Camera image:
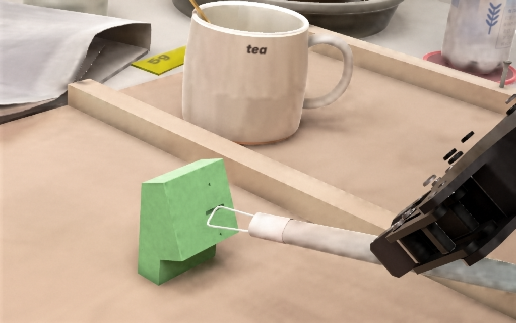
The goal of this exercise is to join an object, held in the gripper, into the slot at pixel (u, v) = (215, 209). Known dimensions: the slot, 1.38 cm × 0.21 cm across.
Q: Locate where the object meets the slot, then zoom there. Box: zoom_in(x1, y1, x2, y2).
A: zoom_in(200, 170, 320, 290)
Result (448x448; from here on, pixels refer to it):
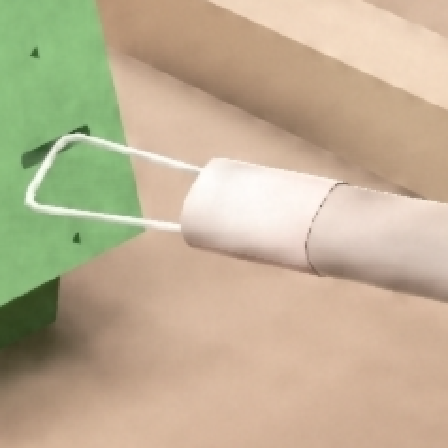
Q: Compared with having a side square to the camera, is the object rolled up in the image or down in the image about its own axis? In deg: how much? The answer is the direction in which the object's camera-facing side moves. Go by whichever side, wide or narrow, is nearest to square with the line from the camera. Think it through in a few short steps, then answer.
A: Across its leading end, its midline runs from [20, 202] to [60, 134]
Square to the camera, that would run from [31, 210] to [49, 127]
So it's rolled about 28° up in the image
=> up, 28 degrees
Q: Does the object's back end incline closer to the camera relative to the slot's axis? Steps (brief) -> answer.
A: Leading end at [40, 168]
50 mm back along its center line: [345, 232]
If it were straight, that would be at [329, 174]
The difference has a component of 21.1 px farther from the camera
At about 5.21 px/mm, that's 21.1 / 5.21 = 4.0 mm
Its back end leans asin(4.0 / 50) = 5° that way, so its leading end points closer to the camera
=> no
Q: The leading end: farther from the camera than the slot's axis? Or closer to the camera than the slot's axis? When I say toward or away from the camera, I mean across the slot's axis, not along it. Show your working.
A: Leading end at [40, 168], slot at [56, 146]
Gap along the axis ≈ 1.3 mm
Pushed straight in, it lands at [33, 168]
Its miss has a component of 22.2 px closer to the camera
Scale that way ≈ 5.3 px/mm
Offset = 22.2 / 5.3 = 4.2 mm
=> closer
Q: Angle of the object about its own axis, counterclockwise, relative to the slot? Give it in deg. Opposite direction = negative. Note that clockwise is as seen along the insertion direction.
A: 36
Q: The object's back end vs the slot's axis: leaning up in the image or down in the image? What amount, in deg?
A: down, 8 degrees
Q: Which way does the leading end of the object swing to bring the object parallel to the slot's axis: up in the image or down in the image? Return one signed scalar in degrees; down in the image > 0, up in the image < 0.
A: 8
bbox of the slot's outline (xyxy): [19, 123, 92, 170]
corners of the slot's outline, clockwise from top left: [19, 155], [88, 123], [92, 138], [22, 170]
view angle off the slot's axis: 45 degrees
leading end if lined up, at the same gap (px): [63, 146]
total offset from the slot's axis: 5.1 mm
